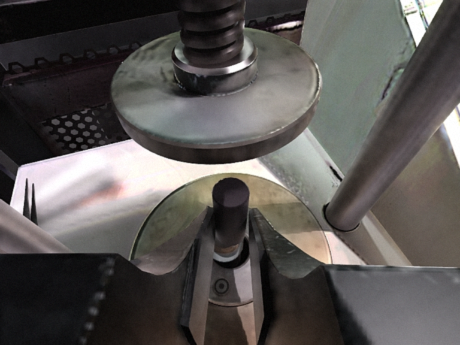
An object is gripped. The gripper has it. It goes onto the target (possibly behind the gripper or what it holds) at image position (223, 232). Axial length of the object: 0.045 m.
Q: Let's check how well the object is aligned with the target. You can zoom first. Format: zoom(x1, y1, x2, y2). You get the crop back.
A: zoom(160, 190, 280, 310)
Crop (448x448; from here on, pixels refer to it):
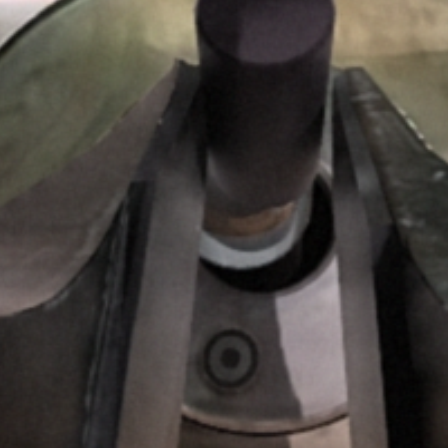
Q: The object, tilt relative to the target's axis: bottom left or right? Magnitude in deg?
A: left, 1°
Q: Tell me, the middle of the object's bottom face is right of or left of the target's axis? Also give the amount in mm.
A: right, 4.4 mm
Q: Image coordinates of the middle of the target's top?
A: (237, 160)
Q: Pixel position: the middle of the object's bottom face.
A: (264, 157)
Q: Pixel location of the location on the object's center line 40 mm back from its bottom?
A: (264, 27)
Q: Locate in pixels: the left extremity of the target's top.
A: (163, 166)
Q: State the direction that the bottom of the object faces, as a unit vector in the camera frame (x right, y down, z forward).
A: [0.00, 0.61, 0.79]
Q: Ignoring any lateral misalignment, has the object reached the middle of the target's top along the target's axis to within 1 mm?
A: yes
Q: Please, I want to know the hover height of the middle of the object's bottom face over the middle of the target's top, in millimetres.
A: 0.6 mm
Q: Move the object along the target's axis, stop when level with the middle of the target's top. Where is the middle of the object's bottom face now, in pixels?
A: (264, 159)
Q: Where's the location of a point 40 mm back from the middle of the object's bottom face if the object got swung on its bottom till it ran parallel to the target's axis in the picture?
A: (257, 27)
